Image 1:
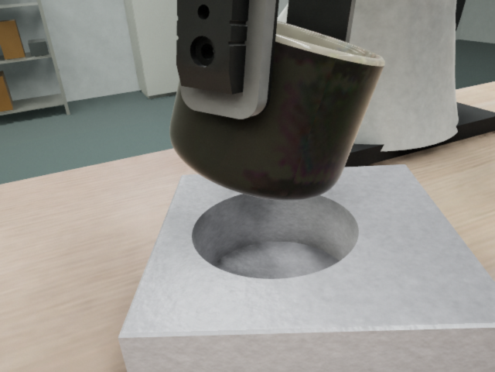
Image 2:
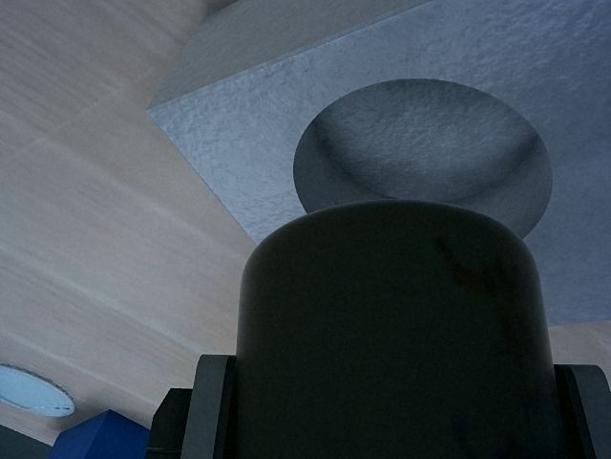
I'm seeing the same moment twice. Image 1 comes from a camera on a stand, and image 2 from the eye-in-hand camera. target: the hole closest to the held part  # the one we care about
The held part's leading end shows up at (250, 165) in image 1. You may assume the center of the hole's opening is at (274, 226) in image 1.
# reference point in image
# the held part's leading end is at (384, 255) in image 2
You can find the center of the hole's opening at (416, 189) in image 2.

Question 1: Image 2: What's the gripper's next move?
Swing the held part's tail end 9° left and 16° closer to the camera, pivoting on its leading end. Move the held part 5 mm right and 5 mm farther from the camera. Then slide it straight in.
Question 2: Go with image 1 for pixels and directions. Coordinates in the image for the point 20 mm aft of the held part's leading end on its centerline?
(267, 108)
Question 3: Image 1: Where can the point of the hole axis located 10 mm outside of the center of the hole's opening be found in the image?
(273, 202)
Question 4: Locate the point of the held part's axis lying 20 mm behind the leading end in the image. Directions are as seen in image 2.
(389, 353)
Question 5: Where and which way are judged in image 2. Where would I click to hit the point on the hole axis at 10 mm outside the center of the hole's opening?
(413, 219)
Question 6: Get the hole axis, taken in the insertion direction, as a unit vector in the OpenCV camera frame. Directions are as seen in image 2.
[0.19, -0.73, 0.66]
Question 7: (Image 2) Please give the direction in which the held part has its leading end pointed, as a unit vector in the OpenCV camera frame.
[0.02, -0.90, 0.44]
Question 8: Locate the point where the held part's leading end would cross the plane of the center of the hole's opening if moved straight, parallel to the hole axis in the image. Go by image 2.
(396, 170)
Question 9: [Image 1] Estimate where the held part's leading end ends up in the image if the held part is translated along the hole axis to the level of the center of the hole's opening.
(255, 230)
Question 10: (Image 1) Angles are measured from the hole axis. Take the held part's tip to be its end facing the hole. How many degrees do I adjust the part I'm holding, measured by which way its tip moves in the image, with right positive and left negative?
19°
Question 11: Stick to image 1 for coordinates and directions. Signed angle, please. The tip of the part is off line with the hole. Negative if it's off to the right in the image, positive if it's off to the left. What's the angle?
19°
